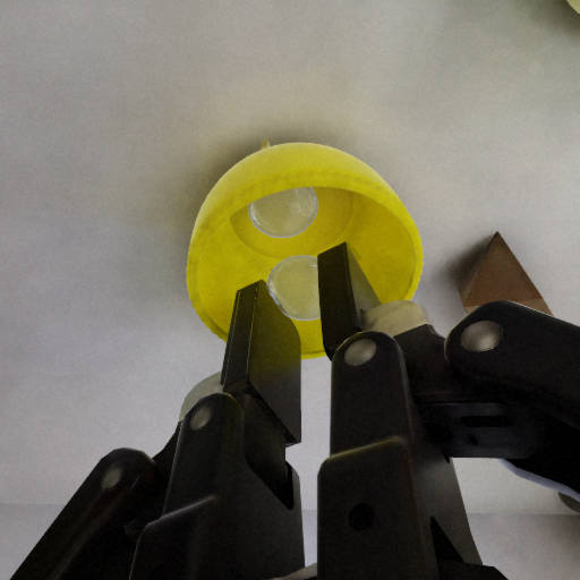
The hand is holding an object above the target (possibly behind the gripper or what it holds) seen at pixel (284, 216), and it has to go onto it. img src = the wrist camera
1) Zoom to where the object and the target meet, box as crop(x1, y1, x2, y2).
crop(200, 150, 400, 350)
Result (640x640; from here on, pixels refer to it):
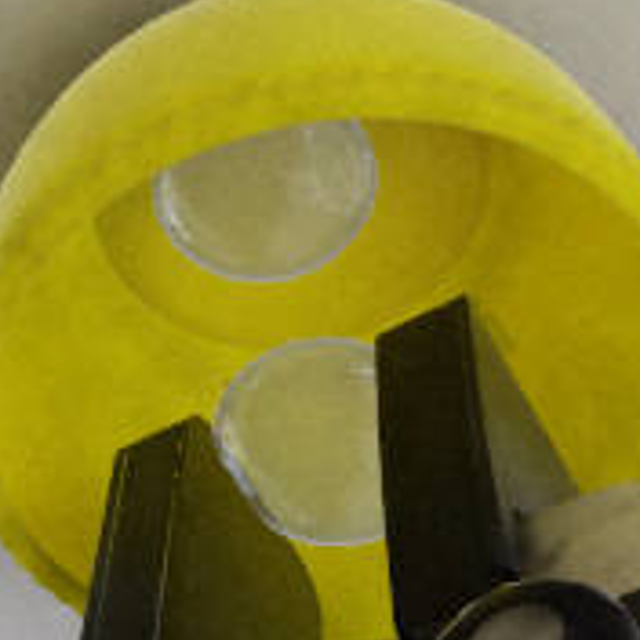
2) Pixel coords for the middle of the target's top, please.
(270, 215)
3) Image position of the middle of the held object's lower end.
(329, 425)
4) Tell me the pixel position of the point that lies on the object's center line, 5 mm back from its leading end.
(333, 464)
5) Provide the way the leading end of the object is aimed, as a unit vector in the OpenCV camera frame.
[-0.05, -0.63, 0.78]
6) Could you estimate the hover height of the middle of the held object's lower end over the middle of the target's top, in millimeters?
19.0 mm
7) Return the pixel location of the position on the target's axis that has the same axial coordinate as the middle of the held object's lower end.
(295, 349)
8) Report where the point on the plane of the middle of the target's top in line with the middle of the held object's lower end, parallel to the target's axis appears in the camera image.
(302, 289)
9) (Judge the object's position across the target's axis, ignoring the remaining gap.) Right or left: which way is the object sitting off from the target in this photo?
right
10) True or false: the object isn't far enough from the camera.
False
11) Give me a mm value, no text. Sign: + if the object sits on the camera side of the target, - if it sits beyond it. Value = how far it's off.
-8.4
